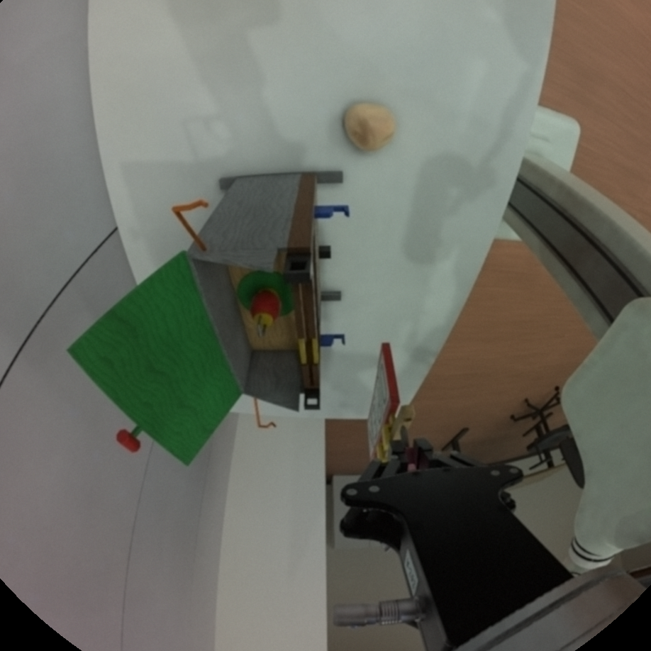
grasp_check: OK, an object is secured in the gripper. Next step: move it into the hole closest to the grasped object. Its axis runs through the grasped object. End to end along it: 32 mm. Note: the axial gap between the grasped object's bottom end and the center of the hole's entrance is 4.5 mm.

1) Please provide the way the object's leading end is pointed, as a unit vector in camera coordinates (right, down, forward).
[0.02, -0.65, 0.76]
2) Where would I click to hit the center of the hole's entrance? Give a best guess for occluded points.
(407, 419)
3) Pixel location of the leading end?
(402, 425)
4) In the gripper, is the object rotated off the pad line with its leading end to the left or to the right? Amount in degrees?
0 degrees
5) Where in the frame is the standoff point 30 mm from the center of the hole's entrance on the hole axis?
(413, 458)
